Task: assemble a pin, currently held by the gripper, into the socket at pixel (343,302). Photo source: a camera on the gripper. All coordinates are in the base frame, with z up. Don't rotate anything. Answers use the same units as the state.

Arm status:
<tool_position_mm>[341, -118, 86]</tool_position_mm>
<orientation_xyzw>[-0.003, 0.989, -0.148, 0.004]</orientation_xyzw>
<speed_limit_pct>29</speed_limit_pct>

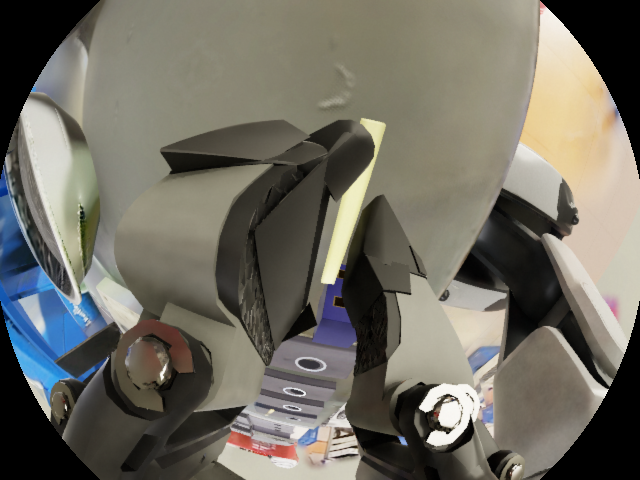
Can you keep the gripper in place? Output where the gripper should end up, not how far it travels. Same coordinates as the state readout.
[341, -118, 86]
